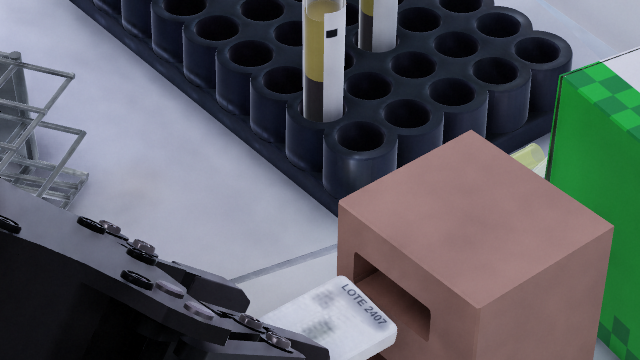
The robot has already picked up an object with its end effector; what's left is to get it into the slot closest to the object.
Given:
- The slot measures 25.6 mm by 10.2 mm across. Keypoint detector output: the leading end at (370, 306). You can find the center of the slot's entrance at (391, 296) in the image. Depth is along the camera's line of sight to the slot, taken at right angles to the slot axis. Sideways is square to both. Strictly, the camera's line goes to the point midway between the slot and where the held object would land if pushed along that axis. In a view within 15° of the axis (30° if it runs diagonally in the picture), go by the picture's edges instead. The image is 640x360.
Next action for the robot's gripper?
Twist the object 8.2 degrees counterclockwise, as seen from its tail end. Then push it straight in.
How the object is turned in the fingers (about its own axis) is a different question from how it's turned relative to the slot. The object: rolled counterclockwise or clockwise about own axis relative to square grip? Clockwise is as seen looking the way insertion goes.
clockwise
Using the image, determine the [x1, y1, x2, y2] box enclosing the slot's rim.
[353, 250, 431, 343]
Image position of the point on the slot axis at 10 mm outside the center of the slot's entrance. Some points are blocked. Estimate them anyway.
(357, 316)
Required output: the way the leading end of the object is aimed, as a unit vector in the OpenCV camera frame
[0.76, -0.37, 0.53]
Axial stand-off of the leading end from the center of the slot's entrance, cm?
0.6 cm
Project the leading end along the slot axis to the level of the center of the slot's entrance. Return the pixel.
(389, 295)
